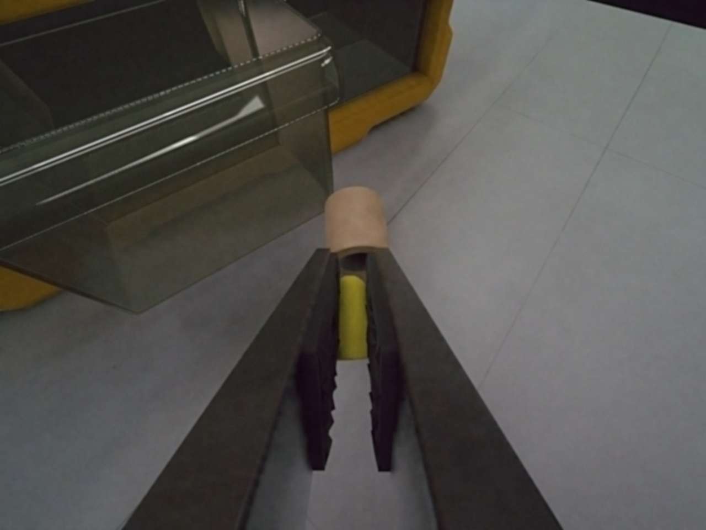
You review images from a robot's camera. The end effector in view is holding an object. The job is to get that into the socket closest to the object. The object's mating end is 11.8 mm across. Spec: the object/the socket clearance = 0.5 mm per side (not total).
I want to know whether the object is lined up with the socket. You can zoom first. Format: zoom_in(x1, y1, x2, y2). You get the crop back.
zoom_in(240, 190, 450, 400)
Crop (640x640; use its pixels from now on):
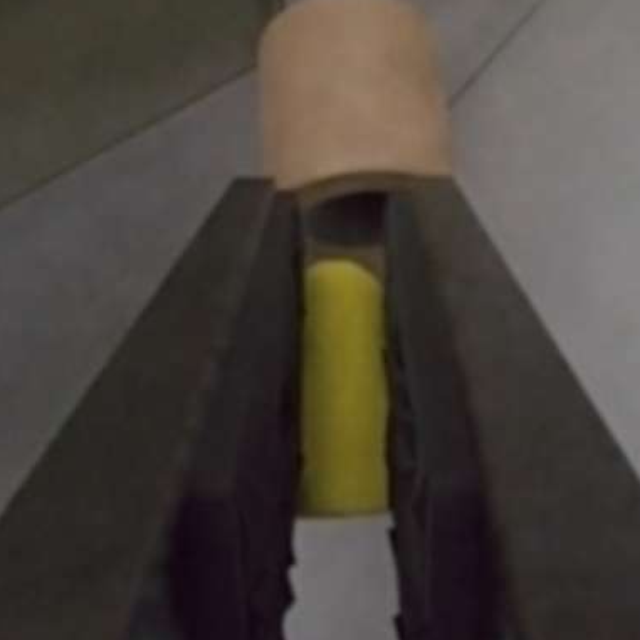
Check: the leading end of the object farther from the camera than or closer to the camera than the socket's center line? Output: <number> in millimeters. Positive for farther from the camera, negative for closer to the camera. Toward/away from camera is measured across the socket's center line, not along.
-3.3
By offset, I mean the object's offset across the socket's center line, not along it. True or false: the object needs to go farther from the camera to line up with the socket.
True
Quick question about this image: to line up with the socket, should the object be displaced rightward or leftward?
It should be displaced rightward.
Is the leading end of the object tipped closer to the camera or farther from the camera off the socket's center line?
Closer
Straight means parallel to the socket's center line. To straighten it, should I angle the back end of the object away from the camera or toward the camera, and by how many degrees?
Toward the camera, 6.7 degrees
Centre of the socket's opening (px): [362, 220]
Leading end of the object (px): [331, 264]
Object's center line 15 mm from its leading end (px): [342, 414]
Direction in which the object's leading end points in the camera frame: [-0.08, -0.93, 0.35]
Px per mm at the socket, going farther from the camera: 4.3
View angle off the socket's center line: 62.4 deg
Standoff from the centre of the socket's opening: 6.4 mm
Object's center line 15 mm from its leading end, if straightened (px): [341, 410]
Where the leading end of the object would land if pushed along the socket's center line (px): [327, 208]
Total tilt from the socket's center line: 6.7 deg
